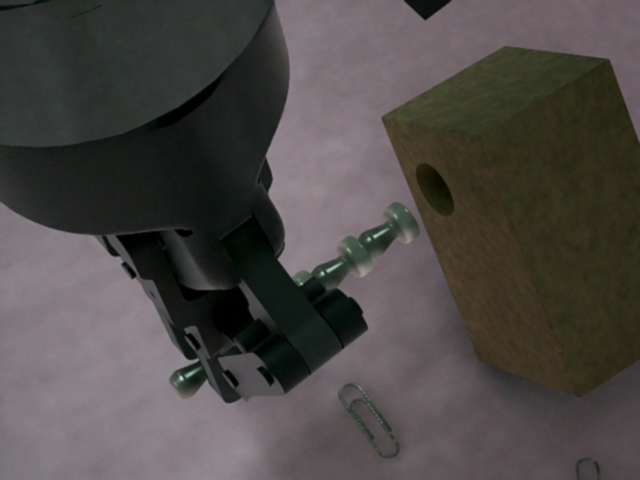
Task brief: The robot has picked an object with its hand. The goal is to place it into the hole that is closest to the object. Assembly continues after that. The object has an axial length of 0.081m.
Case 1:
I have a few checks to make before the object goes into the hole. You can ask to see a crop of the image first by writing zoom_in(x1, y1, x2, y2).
zoom_in(300, 120, 530, 350)
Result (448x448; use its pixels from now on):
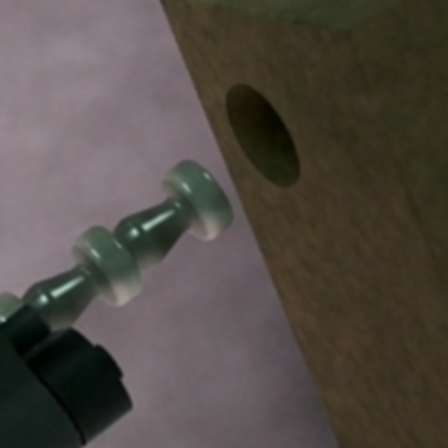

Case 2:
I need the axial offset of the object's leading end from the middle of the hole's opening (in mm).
13.7 mm

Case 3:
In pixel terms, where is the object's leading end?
[211, 189]

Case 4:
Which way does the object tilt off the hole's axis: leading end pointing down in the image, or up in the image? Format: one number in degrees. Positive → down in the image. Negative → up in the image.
-6

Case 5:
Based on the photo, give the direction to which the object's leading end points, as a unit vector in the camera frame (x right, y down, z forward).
[0.78, -0.57, 0.24]

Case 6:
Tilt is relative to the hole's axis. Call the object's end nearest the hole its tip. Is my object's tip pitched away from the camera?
No.

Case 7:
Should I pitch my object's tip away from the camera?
Yes.

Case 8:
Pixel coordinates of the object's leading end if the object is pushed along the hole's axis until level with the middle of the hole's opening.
[287, 144]

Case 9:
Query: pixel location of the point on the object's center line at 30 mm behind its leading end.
[46, 311]

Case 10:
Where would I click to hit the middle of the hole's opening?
[262, 136]

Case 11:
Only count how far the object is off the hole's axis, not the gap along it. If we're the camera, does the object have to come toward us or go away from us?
away from us

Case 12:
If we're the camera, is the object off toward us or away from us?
toward us

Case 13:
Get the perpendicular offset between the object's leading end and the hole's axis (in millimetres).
6.7 mm
